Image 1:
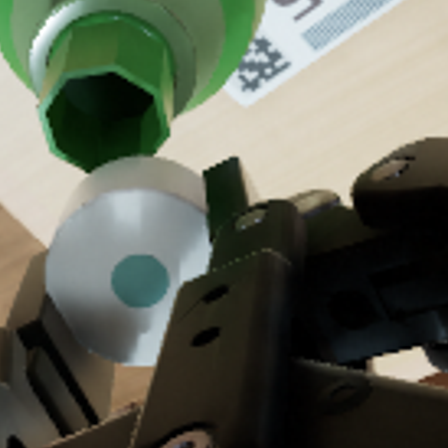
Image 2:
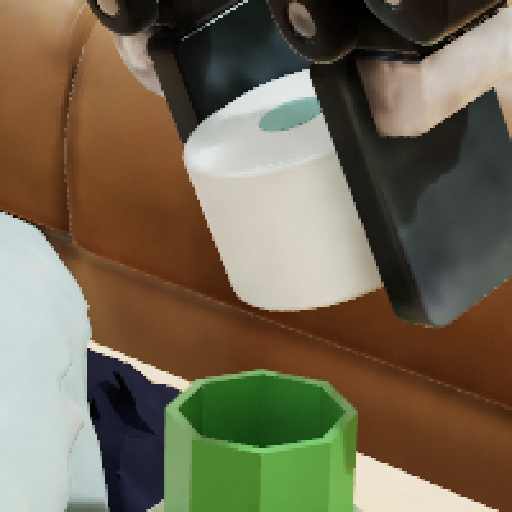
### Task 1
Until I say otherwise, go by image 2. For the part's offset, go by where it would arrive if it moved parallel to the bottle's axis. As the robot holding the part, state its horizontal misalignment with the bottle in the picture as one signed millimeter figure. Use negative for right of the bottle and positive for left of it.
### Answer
-9.8 mm

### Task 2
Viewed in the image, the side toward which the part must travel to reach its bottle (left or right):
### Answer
Left

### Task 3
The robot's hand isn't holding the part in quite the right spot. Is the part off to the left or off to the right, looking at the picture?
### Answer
It's off to the right.

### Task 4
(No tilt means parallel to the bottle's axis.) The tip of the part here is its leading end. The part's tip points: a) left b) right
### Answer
b

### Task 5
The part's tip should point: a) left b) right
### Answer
a

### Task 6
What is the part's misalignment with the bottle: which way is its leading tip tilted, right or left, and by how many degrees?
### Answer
Right, 20 degrees

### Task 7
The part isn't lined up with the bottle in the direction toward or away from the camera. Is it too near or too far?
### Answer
Too far

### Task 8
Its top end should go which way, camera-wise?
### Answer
Away from the camera.

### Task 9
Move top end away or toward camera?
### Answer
away

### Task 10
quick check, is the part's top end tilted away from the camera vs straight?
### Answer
no
